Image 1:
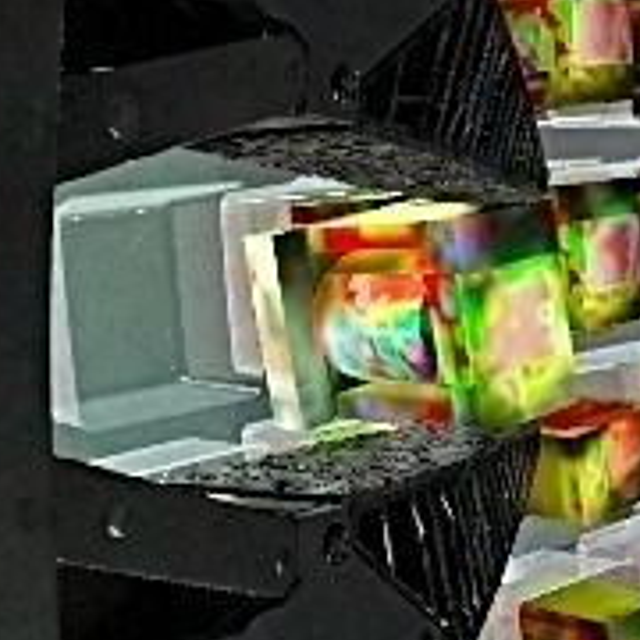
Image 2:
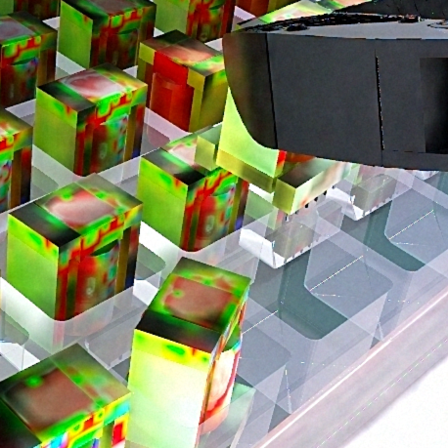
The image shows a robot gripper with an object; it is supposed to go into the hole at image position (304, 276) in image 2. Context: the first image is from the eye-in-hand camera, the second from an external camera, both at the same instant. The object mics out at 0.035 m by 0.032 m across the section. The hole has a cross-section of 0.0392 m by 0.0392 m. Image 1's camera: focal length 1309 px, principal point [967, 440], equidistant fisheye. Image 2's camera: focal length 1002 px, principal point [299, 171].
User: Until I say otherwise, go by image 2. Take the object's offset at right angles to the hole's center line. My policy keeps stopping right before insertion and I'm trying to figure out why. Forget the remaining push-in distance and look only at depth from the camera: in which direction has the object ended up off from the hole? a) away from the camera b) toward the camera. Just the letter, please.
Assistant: a
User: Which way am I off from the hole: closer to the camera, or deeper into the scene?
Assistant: Deeper into the scene.
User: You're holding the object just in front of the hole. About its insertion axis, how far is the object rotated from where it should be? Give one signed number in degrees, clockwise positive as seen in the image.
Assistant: -5°
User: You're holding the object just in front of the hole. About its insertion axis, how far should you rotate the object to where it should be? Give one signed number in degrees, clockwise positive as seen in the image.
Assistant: +5°
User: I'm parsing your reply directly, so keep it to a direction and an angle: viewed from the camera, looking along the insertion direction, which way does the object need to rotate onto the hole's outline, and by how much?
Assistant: clockwise 5°
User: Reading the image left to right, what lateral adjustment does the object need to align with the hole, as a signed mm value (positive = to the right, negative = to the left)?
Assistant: +16.2 mm
